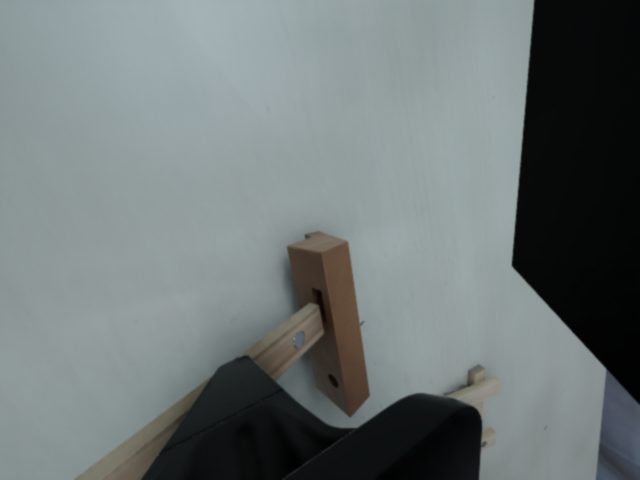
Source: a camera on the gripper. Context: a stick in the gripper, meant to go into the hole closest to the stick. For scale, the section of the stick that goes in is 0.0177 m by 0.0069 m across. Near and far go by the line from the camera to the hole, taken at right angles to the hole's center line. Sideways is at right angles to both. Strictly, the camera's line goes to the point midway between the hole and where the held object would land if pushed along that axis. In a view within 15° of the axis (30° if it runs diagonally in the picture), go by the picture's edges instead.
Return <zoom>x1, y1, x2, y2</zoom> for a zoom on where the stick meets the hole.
<zoom>240, 270, 370, 400</zoom>
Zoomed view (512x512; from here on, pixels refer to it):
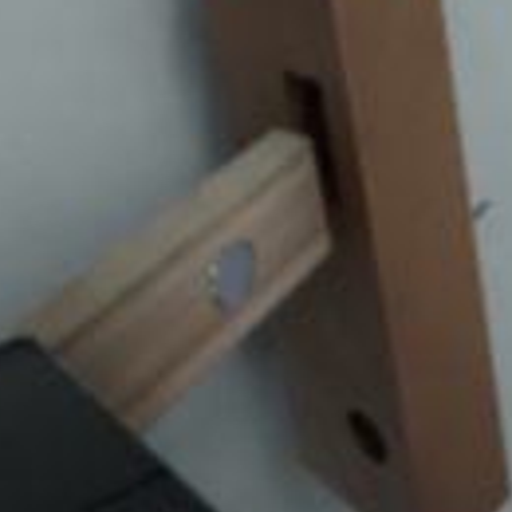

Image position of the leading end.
[303, 189]

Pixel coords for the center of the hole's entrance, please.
[311, 138]

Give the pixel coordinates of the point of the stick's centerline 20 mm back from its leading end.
[203, 276]

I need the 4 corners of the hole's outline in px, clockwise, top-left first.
[281, 67], [320, 82], [343, 210], [304, 189]

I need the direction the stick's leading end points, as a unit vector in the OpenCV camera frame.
[0.61, -0.28, 0.74]

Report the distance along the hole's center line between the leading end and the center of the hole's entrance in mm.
1.5 mm

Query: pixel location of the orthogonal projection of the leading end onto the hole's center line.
[303, 143]

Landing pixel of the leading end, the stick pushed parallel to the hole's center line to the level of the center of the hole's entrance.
[312, 184]

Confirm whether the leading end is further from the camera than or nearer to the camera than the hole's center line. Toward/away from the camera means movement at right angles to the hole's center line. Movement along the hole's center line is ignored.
Further

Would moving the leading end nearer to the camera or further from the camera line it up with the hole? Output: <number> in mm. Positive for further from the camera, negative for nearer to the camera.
-6.2

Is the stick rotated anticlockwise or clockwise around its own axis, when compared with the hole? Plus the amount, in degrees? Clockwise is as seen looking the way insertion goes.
1° anticlockwise

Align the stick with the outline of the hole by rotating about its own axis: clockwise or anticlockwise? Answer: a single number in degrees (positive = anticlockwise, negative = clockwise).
-1

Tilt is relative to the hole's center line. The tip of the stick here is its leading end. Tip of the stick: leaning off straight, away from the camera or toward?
Away

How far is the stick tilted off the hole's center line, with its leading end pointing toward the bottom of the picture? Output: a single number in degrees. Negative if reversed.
-6

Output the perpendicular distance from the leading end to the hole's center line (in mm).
8.1

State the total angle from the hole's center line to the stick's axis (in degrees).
11
